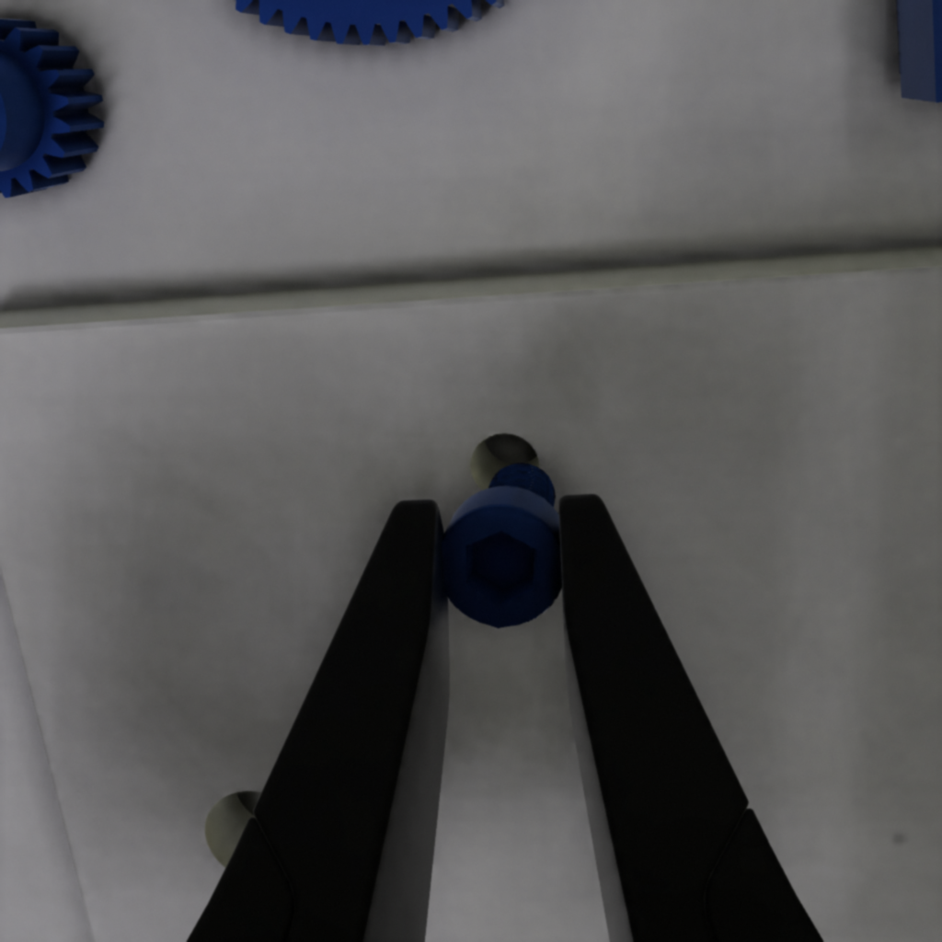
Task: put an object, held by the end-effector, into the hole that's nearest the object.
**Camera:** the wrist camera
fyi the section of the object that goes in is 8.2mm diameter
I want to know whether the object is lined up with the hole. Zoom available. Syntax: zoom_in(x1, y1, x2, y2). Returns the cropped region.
zoom_in(390, 320, 690, 620)
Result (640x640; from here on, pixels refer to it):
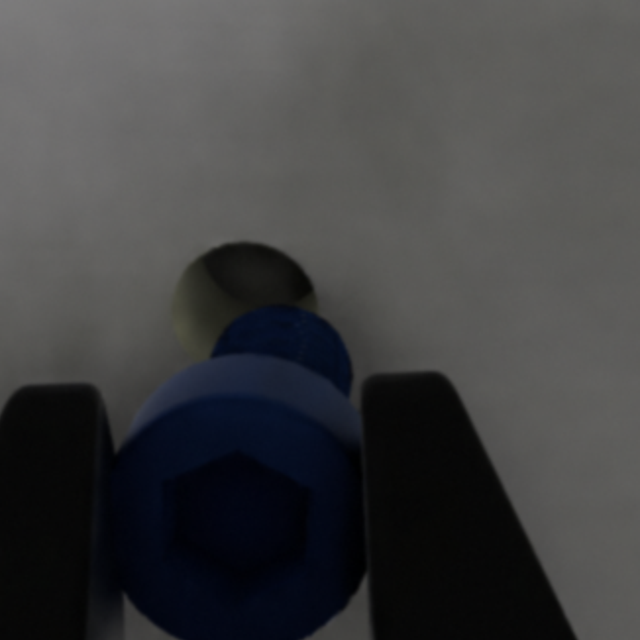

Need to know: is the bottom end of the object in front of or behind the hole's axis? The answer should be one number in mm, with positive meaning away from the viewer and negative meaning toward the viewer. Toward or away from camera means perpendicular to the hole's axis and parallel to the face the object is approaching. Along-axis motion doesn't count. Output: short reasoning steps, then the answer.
Leading end at [280, 371], hole at [245, 313]
Gap along the axis ≈ 9.8 mm
Pushed straight in, it lands at [294, 314]
Its miss has a component of 11.9 px toward the viewer
Scale that way ≈ 15.21 px/mm
Offset = 11.9 / 15.21 = 0.8 mm
Final answer: -0.8

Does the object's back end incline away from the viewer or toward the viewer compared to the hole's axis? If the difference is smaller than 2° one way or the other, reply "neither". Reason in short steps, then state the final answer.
If it were straight, the object would be seen about 22° from end-on
It's seen about 16° from end-on
Its back end leans 22 - 16 = 6° toward the viewer, so its leading end points away from the viewer
Final answer: Toward

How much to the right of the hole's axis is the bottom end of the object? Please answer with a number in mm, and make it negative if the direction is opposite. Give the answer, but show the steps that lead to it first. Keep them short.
Leading end at [280, 371], hole at [245, 313]
Gap along the axis ≈ 9.8 mm
Pushed straight in, it lands at [294, 314]
Its miss has a component of 47.9 px to the right
Scale that way ≈ 16.24 px/mm
Offset = 47.9 / 16.24 = 2.9 mm
Final answer: 2.9
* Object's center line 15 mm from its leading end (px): [258, 447]
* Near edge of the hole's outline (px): [263, 246]
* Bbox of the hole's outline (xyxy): [173, 244, 318, 381]
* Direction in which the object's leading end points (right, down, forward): [0.12, -0.24, 0.96]
